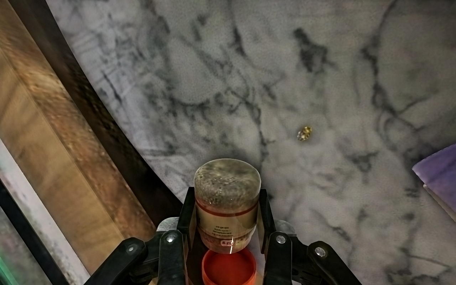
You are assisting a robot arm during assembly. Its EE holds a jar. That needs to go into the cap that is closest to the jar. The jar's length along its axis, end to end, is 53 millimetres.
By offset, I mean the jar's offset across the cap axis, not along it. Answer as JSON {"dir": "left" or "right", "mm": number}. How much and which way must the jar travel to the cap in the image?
{"dir": "right", "mm": 2.7}
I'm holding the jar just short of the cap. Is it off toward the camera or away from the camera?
It's off away from the camera.
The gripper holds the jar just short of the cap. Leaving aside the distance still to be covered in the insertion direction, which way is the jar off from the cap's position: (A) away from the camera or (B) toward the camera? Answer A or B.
A
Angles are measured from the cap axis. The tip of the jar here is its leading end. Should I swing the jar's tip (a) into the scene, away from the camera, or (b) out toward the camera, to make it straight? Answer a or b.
b
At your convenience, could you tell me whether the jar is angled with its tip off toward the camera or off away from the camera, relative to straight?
Away
